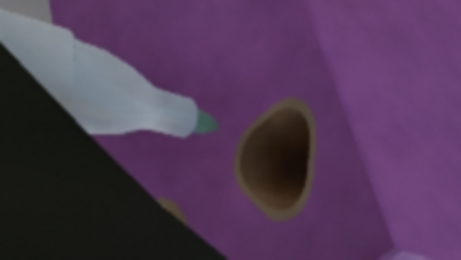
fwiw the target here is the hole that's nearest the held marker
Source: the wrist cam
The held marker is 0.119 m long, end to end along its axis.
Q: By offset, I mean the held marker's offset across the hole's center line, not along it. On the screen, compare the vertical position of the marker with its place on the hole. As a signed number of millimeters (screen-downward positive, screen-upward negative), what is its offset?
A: -1.9 mm
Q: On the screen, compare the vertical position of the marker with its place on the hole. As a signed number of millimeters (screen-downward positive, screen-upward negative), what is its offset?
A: -1.9 mm
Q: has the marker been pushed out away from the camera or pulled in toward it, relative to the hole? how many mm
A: pushed out away from the camera, 3.7 mm
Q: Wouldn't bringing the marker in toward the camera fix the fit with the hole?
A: Yes
